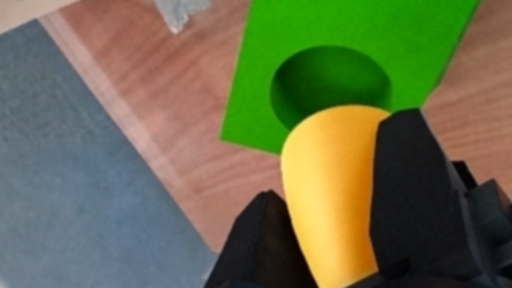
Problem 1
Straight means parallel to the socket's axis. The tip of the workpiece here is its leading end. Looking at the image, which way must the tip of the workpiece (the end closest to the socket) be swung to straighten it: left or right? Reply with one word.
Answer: right
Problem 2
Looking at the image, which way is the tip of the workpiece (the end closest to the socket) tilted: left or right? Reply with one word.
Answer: left
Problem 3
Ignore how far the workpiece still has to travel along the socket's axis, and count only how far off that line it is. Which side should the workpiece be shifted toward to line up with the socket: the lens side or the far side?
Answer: the far side
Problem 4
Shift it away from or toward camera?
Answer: Away
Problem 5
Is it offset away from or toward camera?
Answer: Toward
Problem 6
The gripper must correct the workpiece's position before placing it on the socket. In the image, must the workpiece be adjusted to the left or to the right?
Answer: To the left
